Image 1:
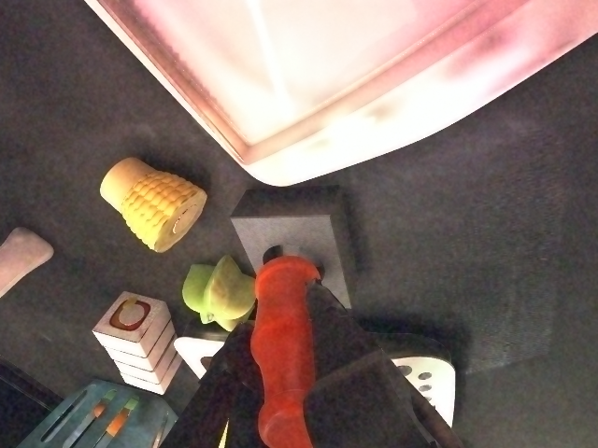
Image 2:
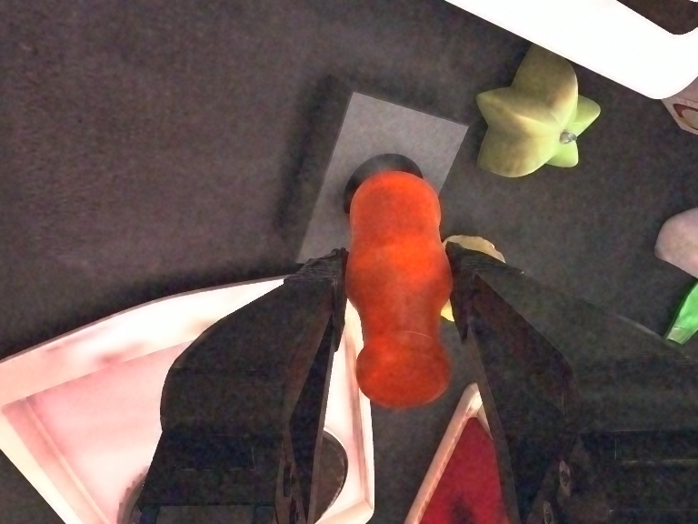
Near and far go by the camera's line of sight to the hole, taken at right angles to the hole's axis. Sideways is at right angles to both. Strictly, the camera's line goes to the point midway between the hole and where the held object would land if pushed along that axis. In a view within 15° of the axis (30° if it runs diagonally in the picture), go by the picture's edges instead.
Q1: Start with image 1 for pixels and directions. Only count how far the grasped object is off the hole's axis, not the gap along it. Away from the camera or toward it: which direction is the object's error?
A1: Toward the camera.
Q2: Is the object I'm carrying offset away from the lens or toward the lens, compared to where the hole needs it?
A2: It's offset toward the lens.
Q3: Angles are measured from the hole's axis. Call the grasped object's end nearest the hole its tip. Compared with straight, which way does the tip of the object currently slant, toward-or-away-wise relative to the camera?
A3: Away from the camera
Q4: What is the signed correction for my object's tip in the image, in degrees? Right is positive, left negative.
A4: 13°
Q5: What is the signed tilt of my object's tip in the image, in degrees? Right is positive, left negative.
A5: -13°
